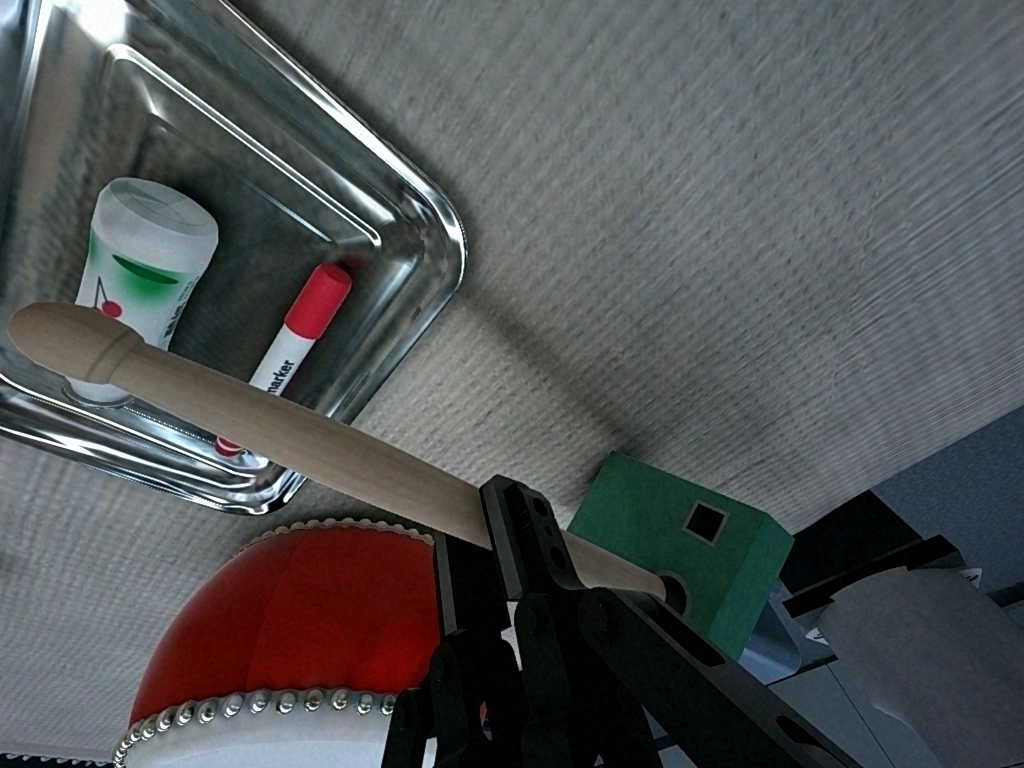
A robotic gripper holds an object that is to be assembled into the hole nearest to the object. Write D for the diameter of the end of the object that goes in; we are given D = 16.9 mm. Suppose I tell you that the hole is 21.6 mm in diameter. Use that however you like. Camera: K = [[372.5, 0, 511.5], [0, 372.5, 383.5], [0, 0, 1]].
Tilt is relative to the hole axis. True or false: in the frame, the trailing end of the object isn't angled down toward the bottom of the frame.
False

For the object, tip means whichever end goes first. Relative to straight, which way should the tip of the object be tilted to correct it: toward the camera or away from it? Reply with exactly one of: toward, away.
toward

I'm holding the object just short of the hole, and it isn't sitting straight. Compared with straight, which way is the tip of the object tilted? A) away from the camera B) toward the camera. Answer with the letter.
A

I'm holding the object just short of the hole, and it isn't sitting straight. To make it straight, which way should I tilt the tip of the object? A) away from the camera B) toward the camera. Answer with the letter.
B

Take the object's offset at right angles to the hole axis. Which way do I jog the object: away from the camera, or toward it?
toward

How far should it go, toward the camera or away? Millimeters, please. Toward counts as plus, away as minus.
+3.4 mm
